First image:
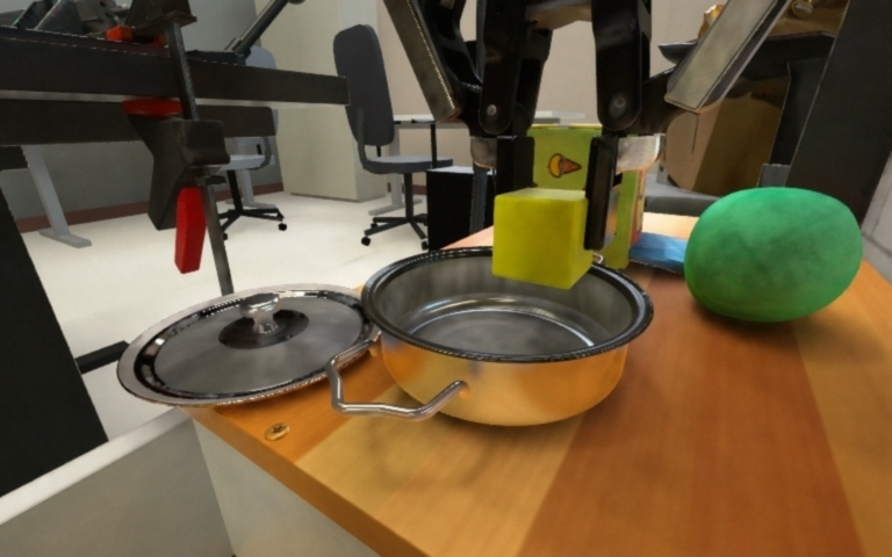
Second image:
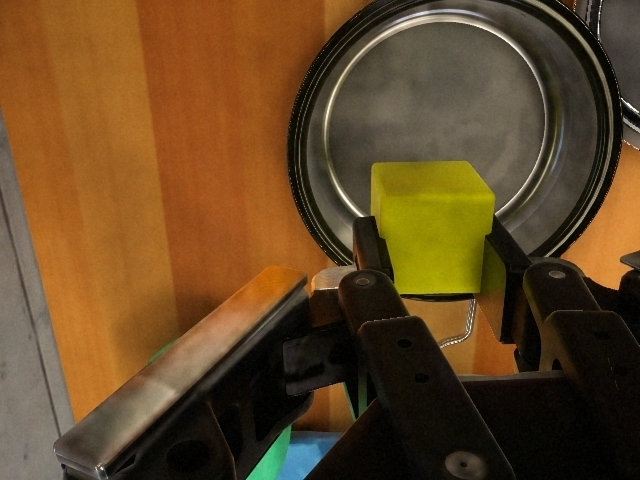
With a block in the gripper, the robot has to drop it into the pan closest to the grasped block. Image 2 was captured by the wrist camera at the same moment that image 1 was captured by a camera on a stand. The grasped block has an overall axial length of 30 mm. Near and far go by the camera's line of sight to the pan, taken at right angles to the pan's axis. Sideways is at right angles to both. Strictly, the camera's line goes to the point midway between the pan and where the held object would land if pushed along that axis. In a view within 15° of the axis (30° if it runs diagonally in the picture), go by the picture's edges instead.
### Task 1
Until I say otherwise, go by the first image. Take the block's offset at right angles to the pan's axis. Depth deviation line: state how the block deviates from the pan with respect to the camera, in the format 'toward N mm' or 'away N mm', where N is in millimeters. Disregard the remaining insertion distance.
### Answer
away 9.9 mm

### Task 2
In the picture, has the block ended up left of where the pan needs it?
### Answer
No

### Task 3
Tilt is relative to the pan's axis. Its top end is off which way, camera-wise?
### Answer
Away from the camera.
